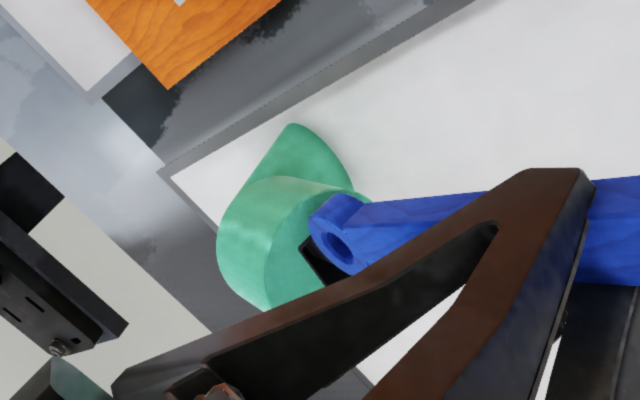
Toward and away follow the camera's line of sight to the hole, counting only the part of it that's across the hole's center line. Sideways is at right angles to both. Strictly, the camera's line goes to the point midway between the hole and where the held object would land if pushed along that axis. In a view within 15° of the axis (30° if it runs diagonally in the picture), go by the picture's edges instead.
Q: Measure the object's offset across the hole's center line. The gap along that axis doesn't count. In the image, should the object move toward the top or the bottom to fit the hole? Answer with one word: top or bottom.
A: bottom

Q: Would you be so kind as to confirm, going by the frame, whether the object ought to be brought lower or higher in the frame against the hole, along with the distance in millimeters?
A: Lower, 7 mm

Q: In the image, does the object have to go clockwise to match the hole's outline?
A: No.

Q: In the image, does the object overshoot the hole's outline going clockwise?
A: Yes.

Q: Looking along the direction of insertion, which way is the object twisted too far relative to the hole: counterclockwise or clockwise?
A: clockwise

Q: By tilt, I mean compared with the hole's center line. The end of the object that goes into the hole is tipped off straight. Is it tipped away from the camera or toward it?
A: away

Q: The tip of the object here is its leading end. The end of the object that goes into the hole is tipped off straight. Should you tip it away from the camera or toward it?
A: toward

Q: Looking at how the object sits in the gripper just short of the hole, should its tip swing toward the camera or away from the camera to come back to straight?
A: Its tip should swing 7° toward the camera.

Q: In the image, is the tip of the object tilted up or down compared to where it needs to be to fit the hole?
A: down

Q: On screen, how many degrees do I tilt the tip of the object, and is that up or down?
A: 10°, up

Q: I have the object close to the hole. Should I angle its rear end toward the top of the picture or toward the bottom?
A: Bottom

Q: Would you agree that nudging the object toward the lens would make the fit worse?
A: Yes

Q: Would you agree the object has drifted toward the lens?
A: Yes

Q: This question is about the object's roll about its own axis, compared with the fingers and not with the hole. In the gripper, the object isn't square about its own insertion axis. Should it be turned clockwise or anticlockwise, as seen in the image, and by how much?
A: anticlockwise, 7°

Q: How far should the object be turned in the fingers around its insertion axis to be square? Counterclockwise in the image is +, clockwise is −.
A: 7°
